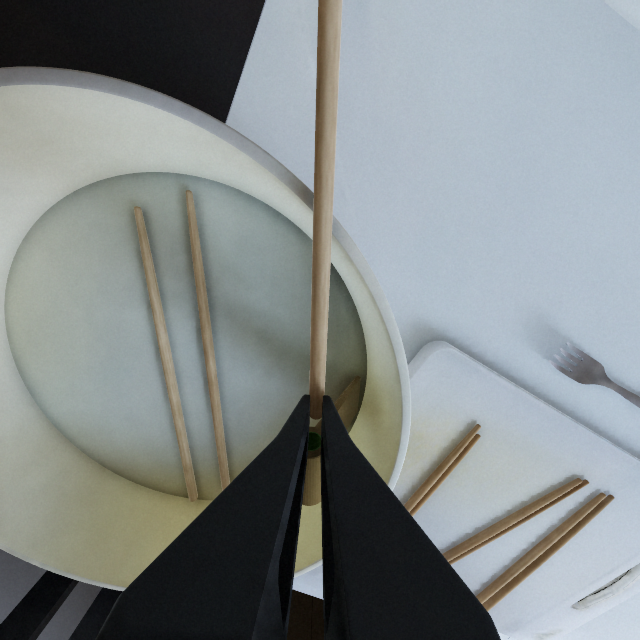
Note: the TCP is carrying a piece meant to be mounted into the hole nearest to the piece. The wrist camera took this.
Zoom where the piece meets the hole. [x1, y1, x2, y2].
[280, 350, 410, 480]
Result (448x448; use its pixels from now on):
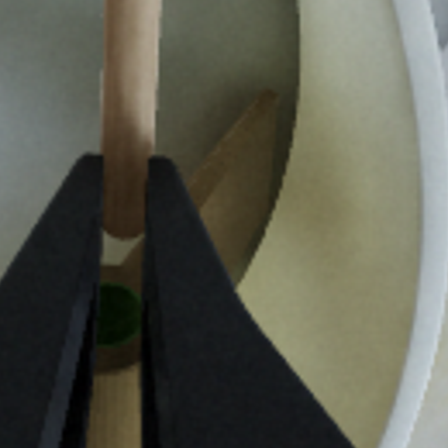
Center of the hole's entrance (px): (104, 313)
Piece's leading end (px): (124, 224)
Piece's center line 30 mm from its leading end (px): (131, 22)
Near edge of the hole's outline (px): (103, 345)
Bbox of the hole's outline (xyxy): [67, 284, 142, 344]
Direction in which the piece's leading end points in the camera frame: [-0.03, 0.95, 0.30]
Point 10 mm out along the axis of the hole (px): (106, 254)
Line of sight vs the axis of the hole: 45°
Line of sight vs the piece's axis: 50°
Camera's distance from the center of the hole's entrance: 12.4 cm

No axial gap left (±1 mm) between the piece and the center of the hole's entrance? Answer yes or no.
No
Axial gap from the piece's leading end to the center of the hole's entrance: 15.1 mm
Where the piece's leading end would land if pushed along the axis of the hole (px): (121, 314)

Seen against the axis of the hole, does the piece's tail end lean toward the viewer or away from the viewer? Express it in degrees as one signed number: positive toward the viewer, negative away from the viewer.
0
